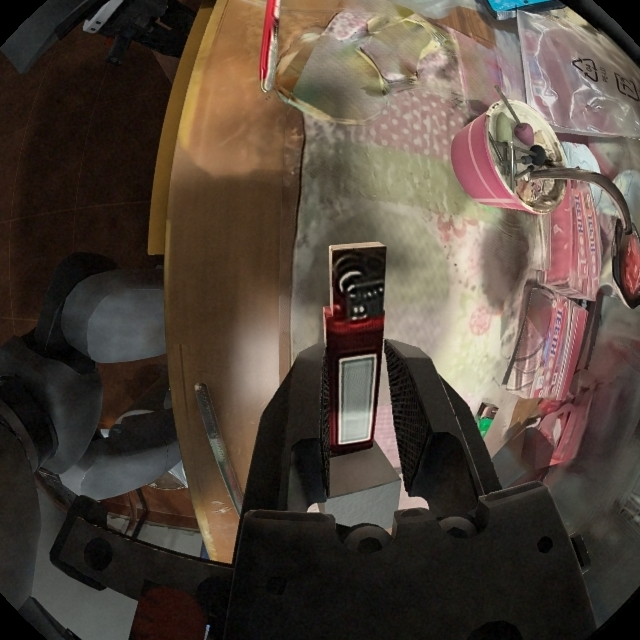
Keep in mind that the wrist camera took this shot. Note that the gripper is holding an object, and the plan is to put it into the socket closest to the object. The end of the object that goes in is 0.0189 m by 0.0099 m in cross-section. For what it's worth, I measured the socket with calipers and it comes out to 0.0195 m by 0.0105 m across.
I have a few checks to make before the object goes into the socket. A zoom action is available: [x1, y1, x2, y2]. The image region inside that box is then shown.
[250, 260, 460, 470]
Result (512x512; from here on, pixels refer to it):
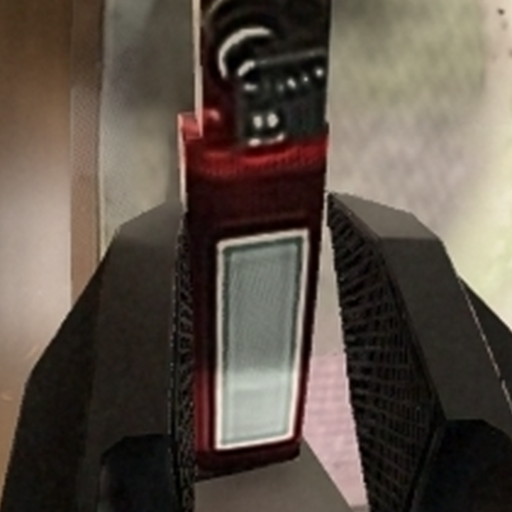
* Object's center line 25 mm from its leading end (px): (246, 354)
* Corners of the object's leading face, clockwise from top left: (190, 438), (289, 426), (300, 464), (196, 478)
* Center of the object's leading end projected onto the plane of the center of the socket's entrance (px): (244, 457)
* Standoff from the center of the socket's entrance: 1.4 mm

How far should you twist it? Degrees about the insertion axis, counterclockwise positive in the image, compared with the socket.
+8
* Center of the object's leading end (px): (244, 452)

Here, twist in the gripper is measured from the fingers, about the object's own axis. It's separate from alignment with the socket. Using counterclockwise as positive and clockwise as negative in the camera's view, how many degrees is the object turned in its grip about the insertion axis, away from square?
+7°
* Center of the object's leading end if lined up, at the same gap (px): (229, 451)

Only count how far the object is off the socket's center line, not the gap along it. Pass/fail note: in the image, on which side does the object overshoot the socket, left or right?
Right

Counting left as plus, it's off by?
-2.8 mm
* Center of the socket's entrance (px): (229, 457)
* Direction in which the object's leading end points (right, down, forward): [0.06, 0.90, 0.43]
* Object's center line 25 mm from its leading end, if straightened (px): (239, 336)

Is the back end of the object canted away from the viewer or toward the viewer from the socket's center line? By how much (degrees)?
12 degrees toward

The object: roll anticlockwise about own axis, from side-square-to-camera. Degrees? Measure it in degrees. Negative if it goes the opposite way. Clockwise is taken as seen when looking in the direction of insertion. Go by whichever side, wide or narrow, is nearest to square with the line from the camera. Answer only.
10

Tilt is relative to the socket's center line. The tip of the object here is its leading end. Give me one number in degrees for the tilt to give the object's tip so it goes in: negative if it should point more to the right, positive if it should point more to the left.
-2°

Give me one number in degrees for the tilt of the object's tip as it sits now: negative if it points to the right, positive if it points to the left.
+2°

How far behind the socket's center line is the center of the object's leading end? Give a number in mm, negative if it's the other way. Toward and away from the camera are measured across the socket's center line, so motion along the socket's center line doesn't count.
-0.4

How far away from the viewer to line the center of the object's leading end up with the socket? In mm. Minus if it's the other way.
0.4
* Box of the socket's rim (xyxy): [172, 430, 288, 485]
